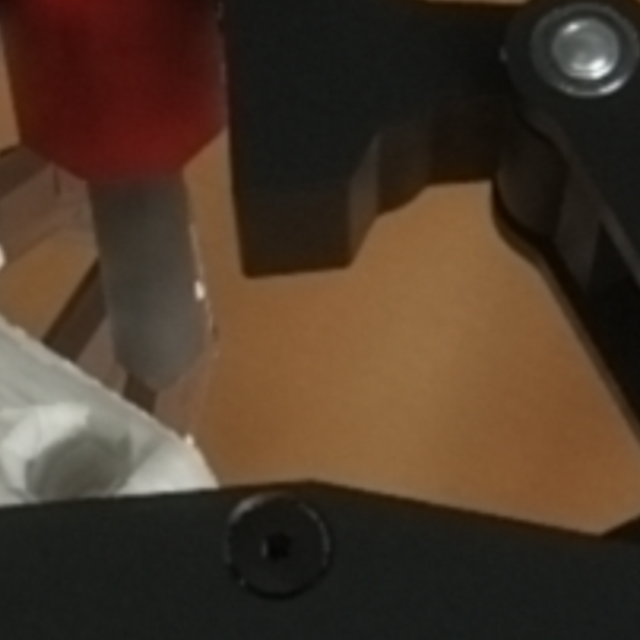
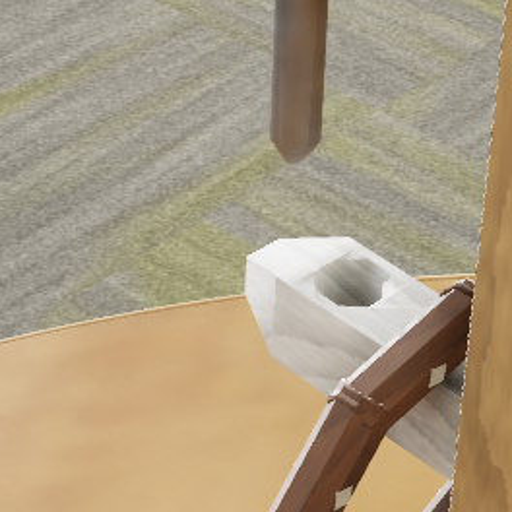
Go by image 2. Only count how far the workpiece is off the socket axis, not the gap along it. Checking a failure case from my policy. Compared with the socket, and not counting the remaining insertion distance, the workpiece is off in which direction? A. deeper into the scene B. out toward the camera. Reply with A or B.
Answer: A
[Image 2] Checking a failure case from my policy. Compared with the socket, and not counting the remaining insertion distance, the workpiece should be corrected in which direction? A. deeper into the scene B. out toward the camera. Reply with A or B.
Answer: B
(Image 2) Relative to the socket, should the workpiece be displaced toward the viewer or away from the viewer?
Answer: Toward the viewer
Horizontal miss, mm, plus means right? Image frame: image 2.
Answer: -8.0 mm
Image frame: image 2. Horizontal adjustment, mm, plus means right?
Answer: 8.0 mm
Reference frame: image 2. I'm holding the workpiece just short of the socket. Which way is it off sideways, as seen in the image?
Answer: Left.
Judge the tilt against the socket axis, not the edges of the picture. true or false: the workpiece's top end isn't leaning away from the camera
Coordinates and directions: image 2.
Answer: true
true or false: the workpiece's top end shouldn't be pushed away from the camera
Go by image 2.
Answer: false
